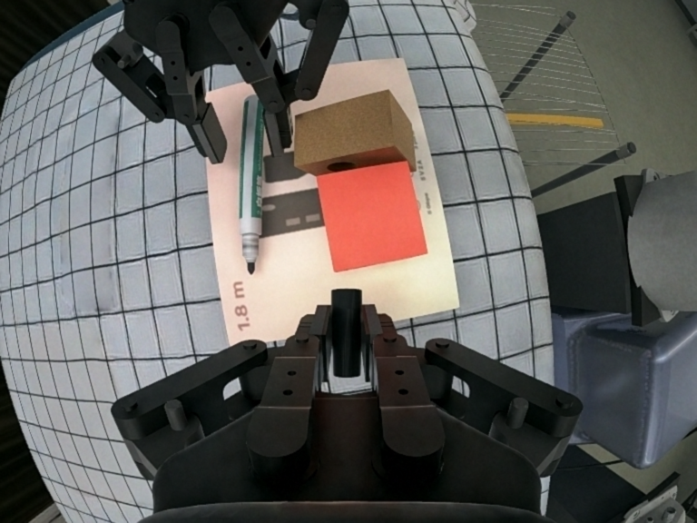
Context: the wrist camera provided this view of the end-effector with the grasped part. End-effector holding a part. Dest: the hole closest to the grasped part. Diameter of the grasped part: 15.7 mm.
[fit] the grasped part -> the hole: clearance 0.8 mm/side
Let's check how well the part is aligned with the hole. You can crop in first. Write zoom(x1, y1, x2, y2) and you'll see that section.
zoom(160, 50, 520, 410)
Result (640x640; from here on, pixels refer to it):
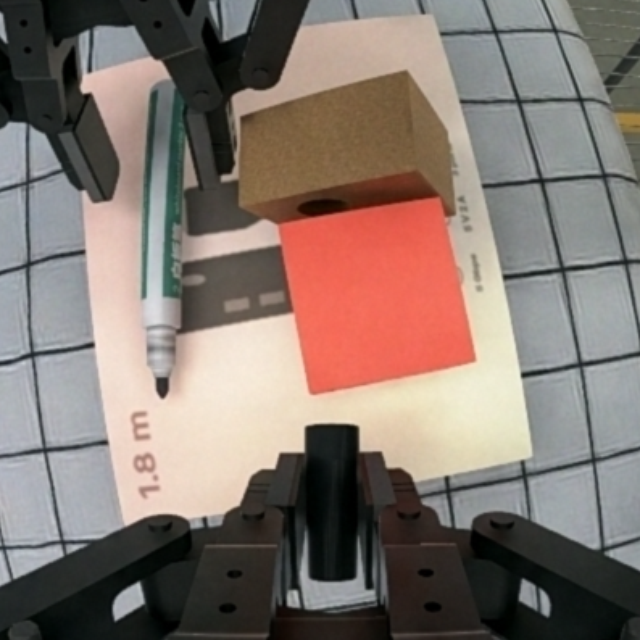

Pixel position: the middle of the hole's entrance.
x=324, y=208

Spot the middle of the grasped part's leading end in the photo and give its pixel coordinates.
x=331, y=426

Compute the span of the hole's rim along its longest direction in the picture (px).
54 px

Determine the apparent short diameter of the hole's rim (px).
18 px

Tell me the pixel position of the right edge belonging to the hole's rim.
x=351, y=207

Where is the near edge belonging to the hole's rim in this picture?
x=323, y=198

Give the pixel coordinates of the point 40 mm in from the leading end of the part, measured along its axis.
x=332, y=566

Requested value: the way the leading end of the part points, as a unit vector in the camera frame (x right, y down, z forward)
[-0.01, -0.98, 0.21]

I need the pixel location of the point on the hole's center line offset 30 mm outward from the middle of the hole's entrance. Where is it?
x=327, y=300

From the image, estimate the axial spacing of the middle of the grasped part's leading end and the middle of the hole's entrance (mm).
68 mm

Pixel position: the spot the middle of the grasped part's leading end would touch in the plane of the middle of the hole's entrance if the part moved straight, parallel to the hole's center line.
x=323, y=197

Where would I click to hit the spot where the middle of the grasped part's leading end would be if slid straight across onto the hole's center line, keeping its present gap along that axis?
x=331, y=425

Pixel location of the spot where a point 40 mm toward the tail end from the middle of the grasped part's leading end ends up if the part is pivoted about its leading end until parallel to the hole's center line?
x=336, y=562

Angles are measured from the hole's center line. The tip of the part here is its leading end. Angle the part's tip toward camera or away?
toward

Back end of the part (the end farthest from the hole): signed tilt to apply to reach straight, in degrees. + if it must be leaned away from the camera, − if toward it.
10°

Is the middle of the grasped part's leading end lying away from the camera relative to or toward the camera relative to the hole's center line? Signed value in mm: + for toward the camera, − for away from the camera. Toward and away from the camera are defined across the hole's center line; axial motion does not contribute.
+10

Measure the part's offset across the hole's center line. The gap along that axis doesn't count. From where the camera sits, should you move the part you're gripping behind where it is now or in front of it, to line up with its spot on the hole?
Behind

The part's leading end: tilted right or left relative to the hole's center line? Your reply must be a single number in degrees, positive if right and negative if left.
+2

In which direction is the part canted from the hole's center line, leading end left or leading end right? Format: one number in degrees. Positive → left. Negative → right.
-2

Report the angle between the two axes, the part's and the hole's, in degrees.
10°
